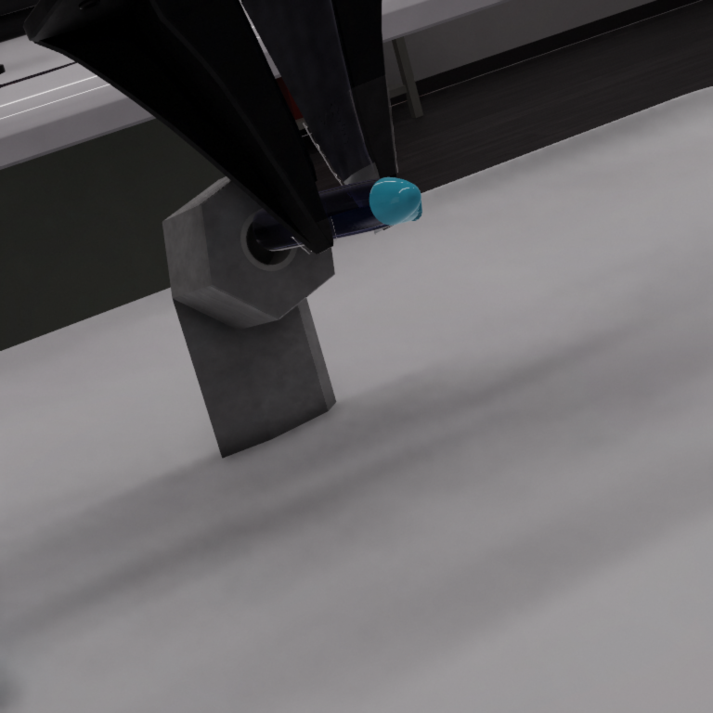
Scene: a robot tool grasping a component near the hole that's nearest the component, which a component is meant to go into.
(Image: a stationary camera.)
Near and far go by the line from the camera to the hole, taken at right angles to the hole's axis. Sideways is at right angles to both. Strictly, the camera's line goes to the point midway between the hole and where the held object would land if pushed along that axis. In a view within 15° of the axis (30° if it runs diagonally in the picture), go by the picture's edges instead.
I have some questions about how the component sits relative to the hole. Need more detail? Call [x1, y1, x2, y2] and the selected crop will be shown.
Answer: [220, 150, 400, 330]
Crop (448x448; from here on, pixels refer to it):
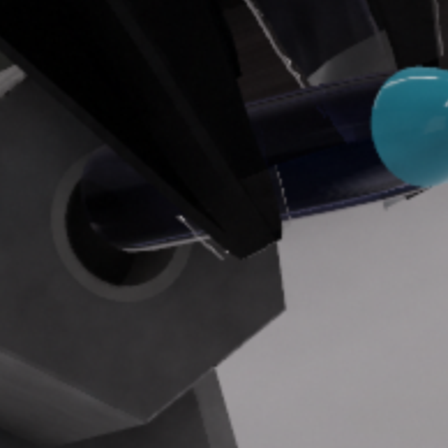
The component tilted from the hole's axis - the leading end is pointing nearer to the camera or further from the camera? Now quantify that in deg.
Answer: 1.3° nearer
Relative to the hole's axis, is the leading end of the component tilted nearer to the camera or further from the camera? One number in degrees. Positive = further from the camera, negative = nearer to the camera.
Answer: -1.3
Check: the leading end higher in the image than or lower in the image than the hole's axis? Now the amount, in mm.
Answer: 2.6 mm higher
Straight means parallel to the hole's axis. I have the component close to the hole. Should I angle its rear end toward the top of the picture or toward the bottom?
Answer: Top
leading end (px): (132, 193)
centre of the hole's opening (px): (122, 224)
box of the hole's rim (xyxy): [65, 161, 179, 286]
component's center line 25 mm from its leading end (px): (251, 165)
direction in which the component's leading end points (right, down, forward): [-0.50, 0.03, 0.86]
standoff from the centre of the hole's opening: 4.1 mm
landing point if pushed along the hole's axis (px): (115, 199)
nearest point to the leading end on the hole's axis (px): (139, 217)
